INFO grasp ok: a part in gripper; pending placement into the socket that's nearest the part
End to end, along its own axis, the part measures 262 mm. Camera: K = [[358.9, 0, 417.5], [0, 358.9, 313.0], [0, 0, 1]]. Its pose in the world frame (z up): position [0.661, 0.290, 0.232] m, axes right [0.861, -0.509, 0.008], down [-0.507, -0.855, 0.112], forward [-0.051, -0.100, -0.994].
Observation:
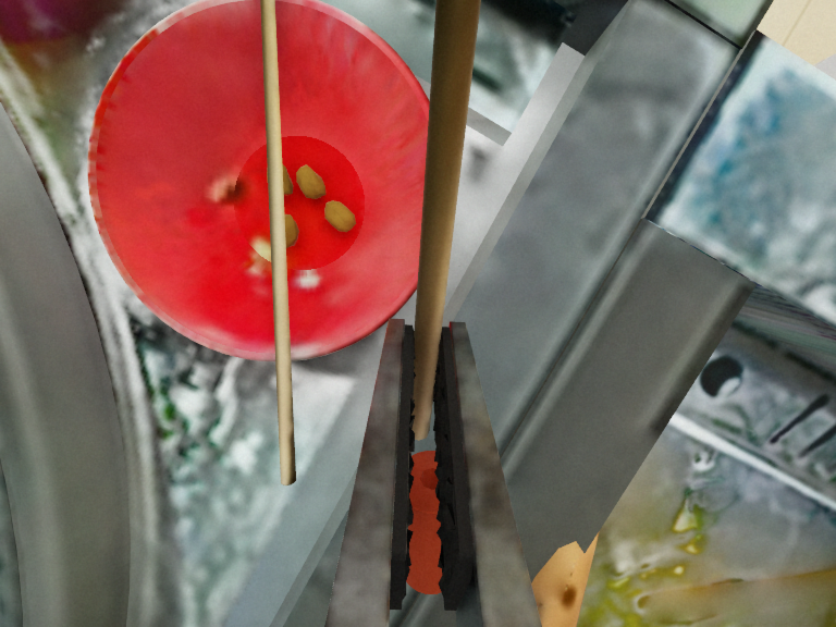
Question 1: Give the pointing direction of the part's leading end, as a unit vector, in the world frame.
[-0.48, -0.71, -0.52]
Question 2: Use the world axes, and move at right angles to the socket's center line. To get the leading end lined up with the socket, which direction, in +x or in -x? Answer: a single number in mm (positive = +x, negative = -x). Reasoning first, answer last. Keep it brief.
Move right ≈ 4.7 mm, along [0.85, -0.52, 0.04]
Move away from the camera ≈ -7.1 mm, along [0.21, 0.28, -0.94]
x: 4.7 × 0.85 + -7.1 × 0.21 = 2.5 mm
Answer: 2.5
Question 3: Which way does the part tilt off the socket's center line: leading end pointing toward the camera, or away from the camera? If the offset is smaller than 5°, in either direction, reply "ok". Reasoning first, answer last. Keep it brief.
If it were straight, the part would be seen about 45° from end-on
It's seen about 34° from end-on
Its rear end leans 45 - 34 = 11° toward the camera, so its leading end points away from the camera
Answer: away
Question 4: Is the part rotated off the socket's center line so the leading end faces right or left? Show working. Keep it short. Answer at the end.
Leading end at [418, 433]
50 mm back along its center line: [430, 303]
If it were straight, that would be at [419, 283]
The difference has a component of 12.0 px right
At about 4.22 px/mm, that's 12.0 / 4.22 = 2.8 mm
Its rear end leans asin(2.8 / 50) = 3° that way, so its leading end points left
Answer: left
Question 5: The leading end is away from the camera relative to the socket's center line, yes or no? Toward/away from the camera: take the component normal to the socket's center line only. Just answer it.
yes
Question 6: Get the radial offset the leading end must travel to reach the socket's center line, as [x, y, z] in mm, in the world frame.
[2.5, -4.4, 6.8]
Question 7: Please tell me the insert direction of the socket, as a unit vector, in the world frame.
[-0.48, -0.81, -0.35]
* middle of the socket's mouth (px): [432, 478]
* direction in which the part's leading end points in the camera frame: [-0.05, 0.79, 0.61]
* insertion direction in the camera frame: [0.00, 0.89, 0.45]
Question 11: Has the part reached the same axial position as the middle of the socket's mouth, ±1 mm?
no
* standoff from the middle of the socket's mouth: 11.5 mm
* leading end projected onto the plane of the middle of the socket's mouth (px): [418, 459]
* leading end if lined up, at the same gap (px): [433, 451]
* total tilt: 11°
